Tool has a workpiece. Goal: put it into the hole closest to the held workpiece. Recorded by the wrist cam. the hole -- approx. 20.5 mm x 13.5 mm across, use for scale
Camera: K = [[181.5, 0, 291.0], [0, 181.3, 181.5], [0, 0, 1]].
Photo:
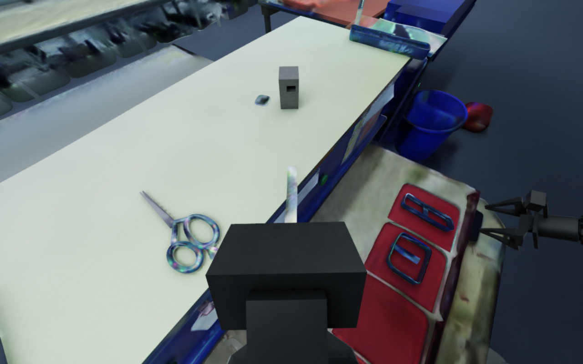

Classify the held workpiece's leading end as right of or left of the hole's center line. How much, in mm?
Unclear from this view: probably between 7.0 mm left and 4.0 mm right. I'd look again from closer, or from another side.
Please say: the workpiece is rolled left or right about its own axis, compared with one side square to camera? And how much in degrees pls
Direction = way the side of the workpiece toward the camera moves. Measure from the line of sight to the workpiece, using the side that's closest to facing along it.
Can't tell exactly from this view: somewhere between 16 degrees left and 21 degrees right. I'd look again from closer, or from another side.
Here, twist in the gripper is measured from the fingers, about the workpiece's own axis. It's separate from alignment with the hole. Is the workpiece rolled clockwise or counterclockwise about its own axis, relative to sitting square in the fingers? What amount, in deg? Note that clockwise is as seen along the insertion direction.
Can't tell exactly from this view: somewhere between 39 degrees clockwise and 1 degree clockwise. I'd look again from closer, or from another side.
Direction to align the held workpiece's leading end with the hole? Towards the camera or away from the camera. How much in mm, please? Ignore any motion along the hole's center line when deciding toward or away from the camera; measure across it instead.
Hard to tell from this view: somewhere between 14.0 mm towards and 3.0 mm towards. I'd look again from closer, or from another side.
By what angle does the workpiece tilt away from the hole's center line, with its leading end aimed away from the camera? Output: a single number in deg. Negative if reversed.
14
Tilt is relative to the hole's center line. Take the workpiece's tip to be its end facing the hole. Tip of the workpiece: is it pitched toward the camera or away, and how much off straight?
Away, 14°
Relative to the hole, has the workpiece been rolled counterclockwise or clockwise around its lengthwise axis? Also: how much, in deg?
Hard to tell from this view: somewhere between 20 degrees clockwise and 17 degrees counterclockwise. A closer look or another angle would help.
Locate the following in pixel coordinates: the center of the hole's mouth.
x=291, y=88
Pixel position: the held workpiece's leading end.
x=291, y=167
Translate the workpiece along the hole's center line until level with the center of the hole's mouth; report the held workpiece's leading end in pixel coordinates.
x=291, y=91
